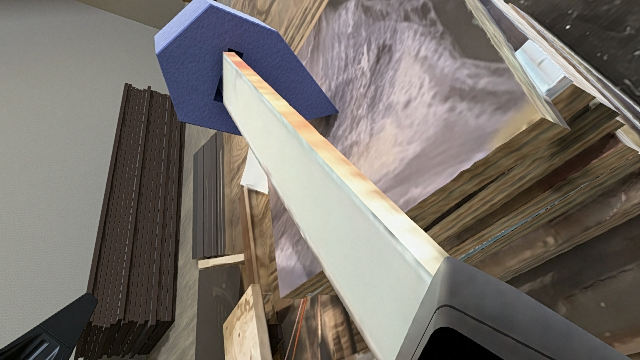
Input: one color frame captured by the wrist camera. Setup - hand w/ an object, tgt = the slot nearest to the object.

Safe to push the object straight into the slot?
Not yet. Twist the object 16 deg clockwise, as seen from its tail end. Then push it straight in.
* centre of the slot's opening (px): (228, 77)
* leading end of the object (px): (228, 78)
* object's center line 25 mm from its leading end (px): (238, 91)
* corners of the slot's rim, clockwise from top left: (228, 47), (243, 53), (227, 104), (213, 100)
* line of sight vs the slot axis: 18 deg
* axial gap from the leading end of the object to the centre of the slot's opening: 2 mm
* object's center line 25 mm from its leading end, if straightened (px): (237, 92)
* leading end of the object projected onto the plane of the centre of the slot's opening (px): (227, 77)
